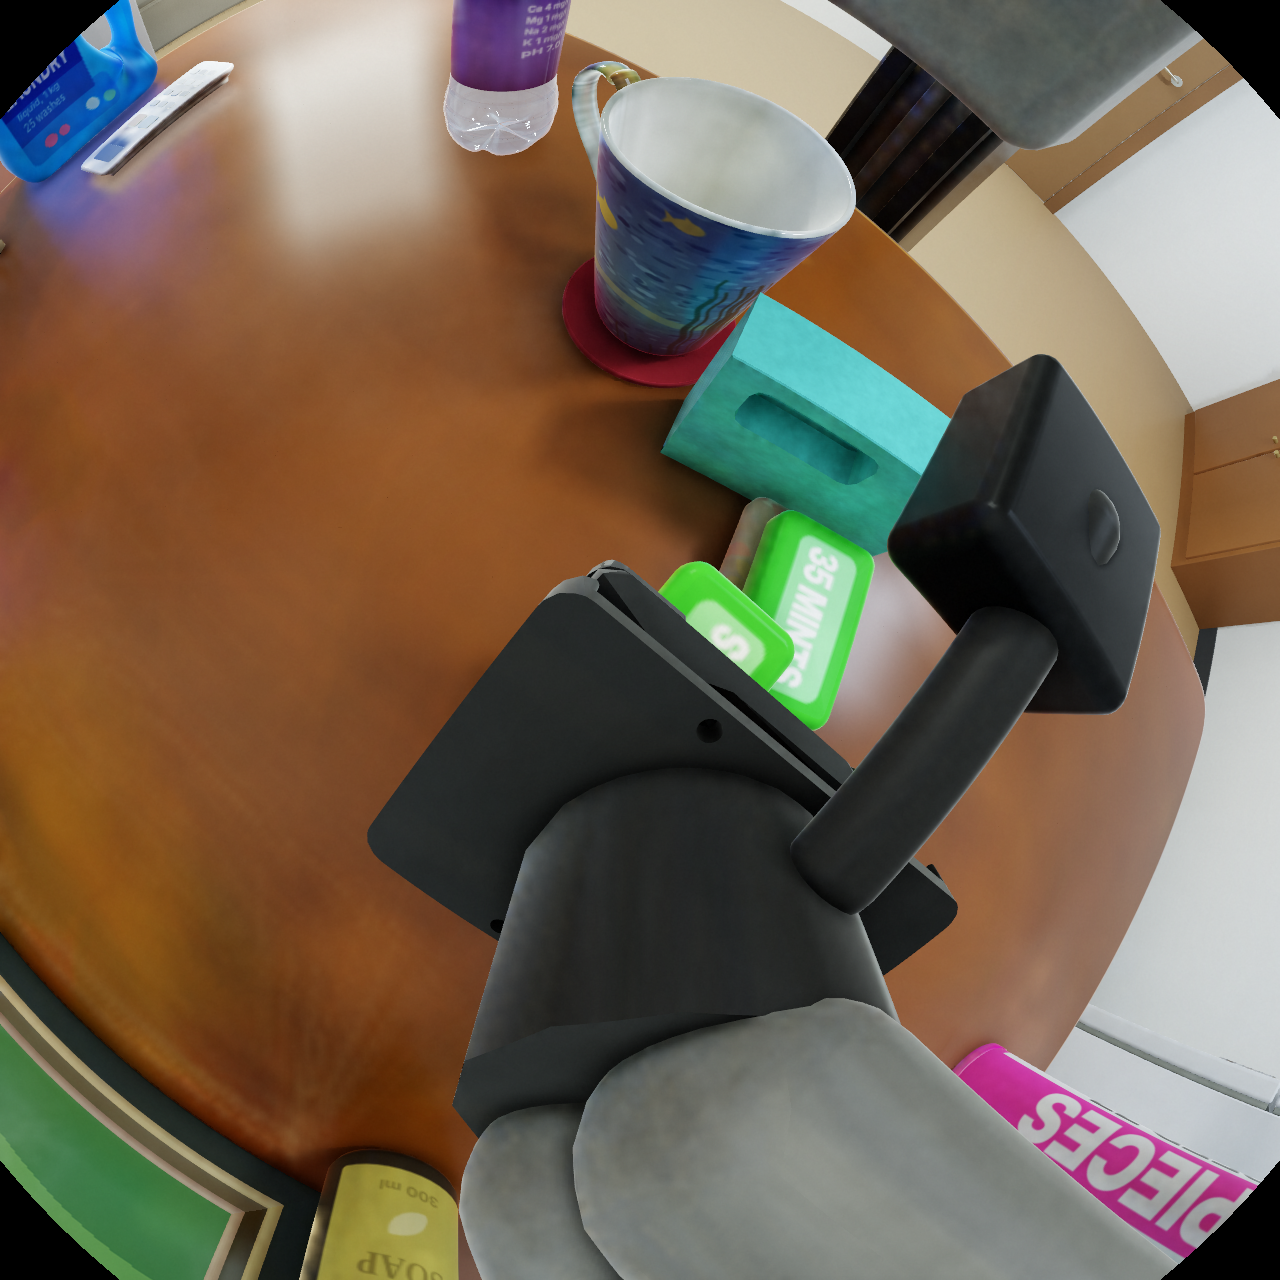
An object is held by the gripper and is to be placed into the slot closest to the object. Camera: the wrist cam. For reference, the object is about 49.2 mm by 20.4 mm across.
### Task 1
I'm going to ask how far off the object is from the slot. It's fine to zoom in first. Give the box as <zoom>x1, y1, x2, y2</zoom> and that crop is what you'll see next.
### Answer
<zoom>550, 400, 960, 810</zoom>
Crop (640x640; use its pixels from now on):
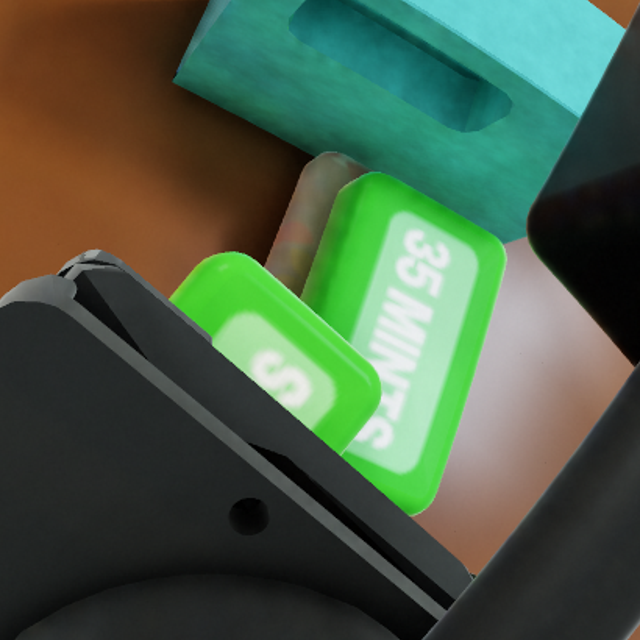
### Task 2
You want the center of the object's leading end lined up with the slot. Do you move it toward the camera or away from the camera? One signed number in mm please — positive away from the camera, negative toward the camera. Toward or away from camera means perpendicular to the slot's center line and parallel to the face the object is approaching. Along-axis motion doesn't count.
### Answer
-11.0
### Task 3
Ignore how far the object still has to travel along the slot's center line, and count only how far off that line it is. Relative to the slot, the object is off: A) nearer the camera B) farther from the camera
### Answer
B
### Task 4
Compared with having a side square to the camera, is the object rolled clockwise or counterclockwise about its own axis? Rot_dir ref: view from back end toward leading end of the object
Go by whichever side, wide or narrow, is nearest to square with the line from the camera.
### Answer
clockwise
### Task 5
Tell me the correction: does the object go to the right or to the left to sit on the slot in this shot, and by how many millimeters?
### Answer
To the right, 1.0 millimeters
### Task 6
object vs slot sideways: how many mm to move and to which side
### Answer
1.0 mm, right
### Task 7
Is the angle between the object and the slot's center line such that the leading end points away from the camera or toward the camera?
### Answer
toward
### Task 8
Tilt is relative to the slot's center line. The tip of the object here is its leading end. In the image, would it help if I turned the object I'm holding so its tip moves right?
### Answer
No
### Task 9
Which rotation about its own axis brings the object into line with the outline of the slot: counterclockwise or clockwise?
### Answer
clockwise
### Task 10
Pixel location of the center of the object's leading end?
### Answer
[308, 312]
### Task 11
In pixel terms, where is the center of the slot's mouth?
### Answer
[401, 64]
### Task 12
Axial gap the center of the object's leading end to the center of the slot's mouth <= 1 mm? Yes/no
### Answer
no
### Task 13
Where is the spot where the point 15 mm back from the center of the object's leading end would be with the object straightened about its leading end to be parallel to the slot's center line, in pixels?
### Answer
[284, 375]
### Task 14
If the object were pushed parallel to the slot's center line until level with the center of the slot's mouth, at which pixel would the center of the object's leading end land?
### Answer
[389, 86]
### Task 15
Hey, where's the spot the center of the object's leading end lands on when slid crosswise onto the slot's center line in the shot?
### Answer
[317, 299]
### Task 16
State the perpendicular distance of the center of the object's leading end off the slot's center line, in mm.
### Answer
11.0 mm
